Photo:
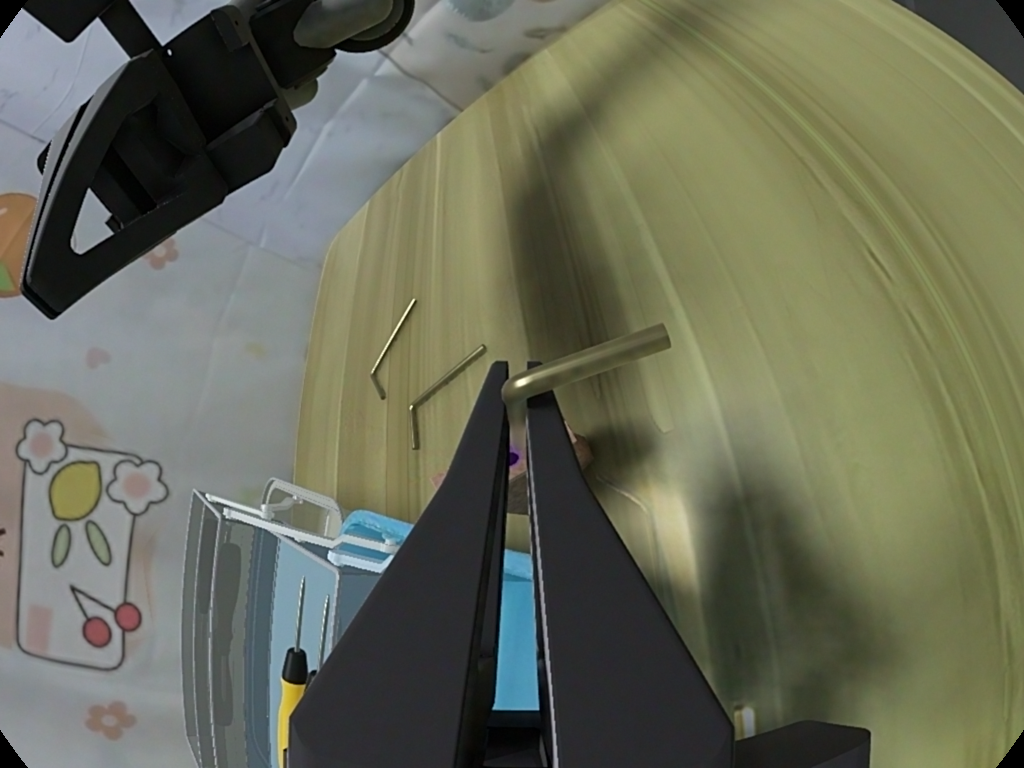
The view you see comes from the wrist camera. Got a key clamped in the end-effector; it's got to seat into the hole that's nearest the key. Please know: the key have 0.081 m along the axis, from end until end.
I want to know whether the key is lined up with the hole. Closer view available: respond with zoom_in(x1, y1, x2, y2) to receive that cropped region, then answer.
zoom_in(470, 390, 570, 490)
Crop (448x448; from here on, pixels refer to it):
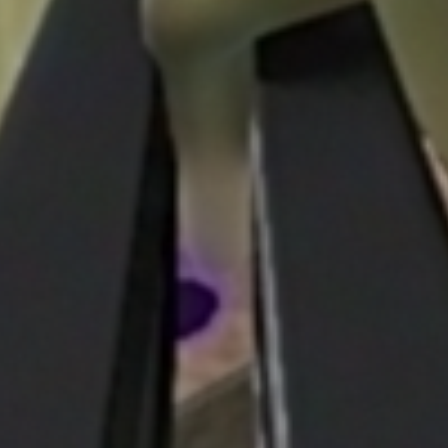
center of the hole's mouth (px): [172, 295]

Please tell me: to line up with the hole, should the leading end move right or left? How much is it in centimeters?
left, 0.36 cm

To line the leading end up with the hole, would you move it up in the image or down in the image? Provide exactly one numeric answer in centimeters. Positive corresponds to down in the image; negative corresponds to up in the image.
+0.35
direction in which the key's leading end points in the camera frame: [0.02, 0.28, 0.96]
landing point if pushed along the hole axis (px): [220, 249]

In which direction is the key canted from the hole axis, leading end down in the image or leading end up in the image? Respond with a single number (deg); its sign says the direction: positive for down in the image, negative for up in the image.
+2

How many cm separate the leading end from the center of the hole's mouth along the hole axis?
Hard to tell from nearly end-on: about 0.20 to 1.70 cm. A side view would settle it.
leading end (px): [219, 244]
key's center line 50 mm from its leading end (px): [215, 103]

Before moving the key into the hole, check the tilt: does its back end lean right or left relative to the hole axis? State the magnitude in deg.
right, 1°

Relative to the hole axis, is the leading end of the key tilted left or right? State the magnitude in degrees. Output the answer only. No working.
left, 1°
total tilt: 2°
